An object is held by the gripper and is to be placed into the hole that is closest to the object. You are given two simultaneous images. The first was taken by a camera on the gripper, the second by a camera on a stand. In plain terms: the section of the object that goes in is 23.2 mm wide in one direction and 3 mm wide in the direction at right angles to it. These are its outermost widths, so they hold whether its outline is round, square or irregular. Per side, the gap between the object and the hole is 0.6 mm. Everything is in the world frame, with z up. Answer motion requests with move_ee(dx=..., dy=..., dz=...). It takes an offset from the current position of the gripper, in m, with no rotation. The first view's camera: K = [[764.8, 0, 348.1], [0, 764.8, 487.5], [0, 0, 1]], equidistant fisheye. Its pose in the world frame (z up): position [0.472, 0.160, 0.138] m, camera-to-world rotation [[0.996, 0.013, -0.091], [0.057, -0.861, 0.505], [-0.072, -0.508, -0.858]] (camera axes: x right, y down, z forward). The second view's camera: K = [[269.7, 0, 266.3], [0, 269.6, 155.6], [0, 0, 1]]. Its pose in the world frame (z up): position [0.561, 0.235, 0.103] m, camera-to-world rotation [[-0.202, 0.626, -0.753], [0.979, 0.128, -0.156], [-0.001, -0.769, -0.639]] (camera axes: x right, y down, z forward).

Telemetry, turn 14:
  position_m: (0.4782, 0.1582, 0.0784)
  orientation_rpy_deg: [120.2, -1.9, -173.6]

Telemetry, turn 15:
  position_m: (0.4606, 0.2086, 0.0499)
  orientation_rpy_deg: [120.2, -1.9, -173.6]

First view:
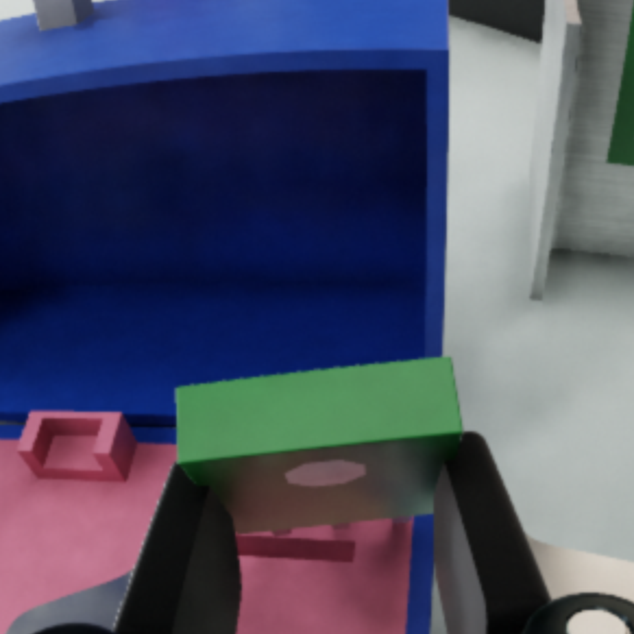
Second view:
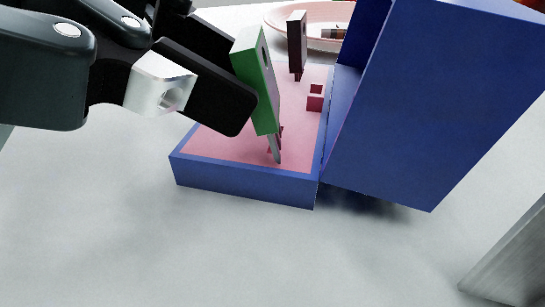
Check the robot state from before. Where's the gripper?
(0.4606, 0.2086, 0.0499)
